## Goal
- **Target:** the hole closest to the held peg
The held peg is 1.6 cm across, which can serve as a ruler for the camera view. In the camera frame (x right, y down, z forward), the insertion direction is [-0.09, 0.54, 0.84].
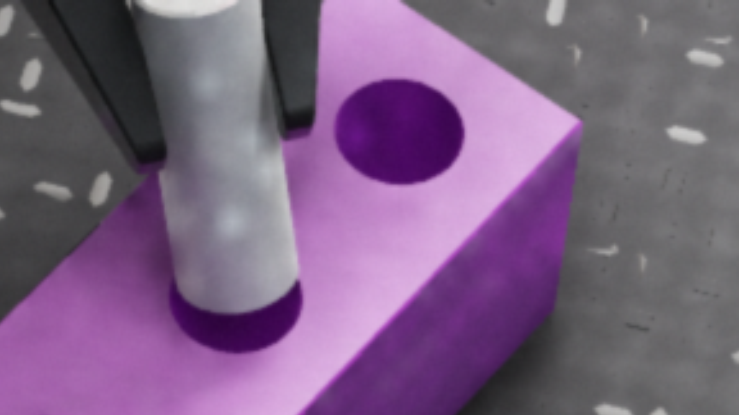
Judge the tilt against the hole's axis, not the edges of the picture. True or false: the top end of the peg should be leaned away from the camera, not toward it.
False
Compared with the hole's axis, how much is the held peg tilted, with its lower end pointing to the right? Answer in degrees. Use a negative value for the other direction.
10
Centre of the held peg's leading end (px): (237, 276)
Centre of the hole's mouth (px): (235, 297)
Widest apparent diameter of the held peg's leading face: 123 px
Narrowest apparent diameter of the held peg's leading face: 77 px
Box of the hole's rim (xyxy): [168, 242, 302, 353]
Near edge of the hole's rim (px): (232, 353)
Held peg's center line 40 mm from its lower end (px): (200, 33)
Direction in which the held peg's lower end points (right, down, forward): [0.08, 0.76, 0.65]
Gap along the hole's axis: 5 mm
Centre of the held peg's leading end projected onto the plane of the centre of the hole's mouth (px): (236, 296)
